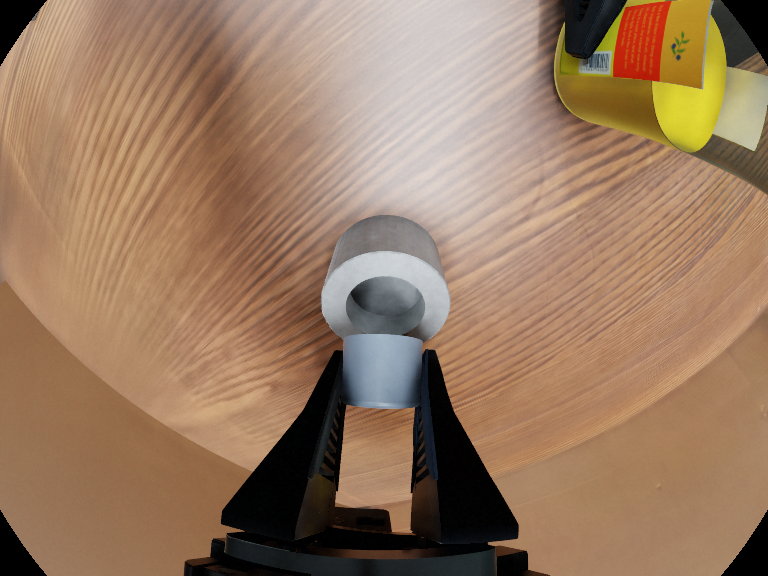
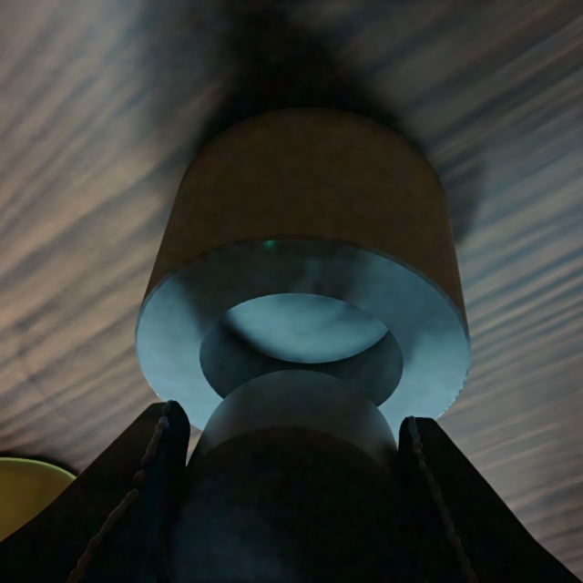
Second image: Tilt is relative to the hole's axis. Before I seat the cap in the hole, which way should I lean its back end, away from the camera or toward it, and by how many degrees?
Away from the camera, by 35 degrees.

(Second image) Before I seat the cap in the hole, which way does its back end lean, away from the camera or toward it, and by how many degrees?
Toward the camera, by 35 degrees.

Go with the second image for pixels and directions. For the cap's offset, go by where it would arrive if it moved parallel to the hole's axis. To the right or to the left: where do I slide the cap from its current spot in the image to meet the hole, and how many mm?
To the left, 1 mm

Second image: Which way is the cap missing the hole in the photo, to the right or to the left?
It's missing it to the right.
